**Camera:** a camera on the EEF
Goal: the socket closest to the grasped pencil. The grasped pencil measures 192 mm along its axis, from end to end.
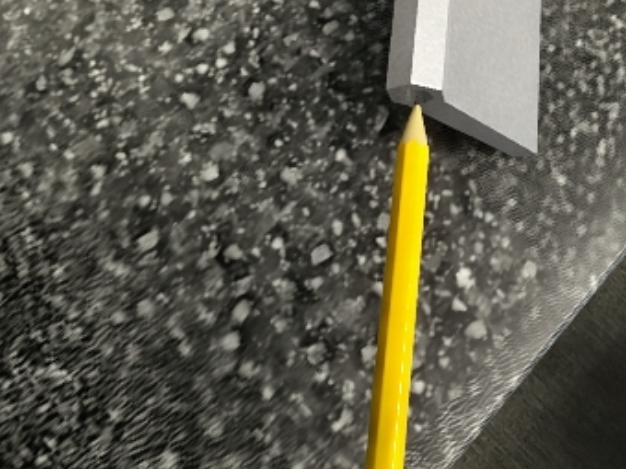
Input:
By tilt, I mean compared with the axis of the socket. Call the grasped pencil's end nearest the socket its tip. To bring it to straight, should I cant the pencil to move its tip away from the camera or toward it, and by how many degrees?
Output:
Tip toward the camera, 4.9°

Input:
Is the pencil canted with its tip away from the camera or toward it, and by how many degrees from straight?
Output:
Tip away from the camera, 4.9°

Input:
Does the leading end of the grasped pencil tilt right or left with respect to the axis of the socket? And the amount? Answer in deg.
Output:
0.2° right

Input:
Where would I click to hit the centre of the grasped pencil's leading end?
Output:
(417, 95)

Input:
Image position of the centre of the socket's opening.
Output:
(416, 96)

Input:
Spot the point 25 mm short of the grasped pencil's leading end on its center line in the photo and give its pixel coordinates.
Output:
(409, 192)

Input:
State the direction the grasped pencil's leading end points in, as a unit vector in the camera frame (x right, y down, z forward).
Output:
[0.09, -0.92, 0.39]

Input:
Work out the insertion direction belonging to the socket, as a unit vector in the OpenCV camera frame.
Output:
[0.08, -0.95, 0.31]

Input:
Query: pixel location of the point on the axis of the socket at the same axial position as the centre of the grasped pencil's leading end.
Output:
(416, 97)

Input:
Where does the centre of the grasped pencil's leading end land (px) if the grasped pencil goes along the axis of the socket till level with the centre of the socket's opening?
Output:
(418, 93)
